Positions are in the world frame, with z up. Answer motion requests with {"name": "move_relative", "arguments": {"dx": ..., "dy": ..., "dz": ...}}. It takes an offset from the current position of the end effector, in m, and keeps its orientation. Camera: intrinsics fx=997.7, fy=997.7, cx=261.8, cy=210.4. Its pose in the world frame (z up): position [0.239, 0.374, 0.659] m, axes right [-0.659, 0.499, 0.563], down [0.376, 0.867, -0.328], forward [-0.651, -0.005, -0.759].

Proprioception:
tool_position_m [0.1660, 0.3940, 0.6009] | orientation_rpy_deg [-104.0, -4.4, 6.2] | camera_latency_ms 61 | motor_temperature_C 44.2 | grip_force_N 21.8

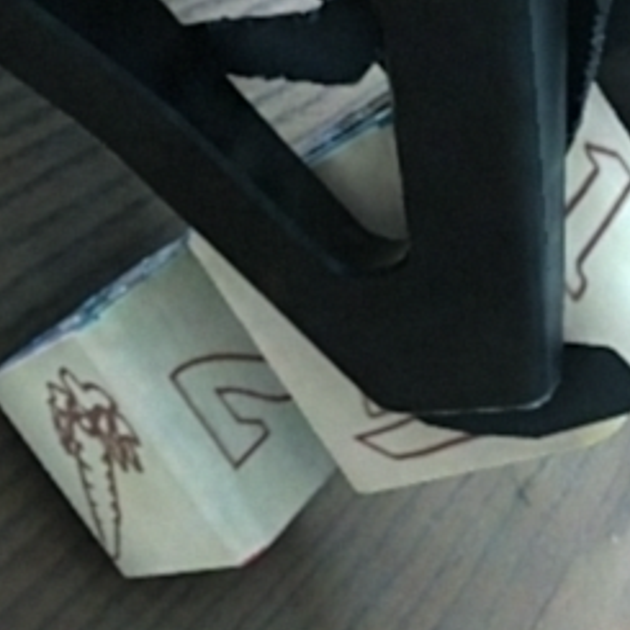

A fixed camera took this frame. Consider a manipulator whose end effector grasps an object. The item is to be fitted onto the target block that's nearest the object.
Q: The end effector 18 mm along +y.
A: {"name": "move_relative", "arguments": {"dx": 0.0000, "dy": 0.0180, "dz": 0.0000}}
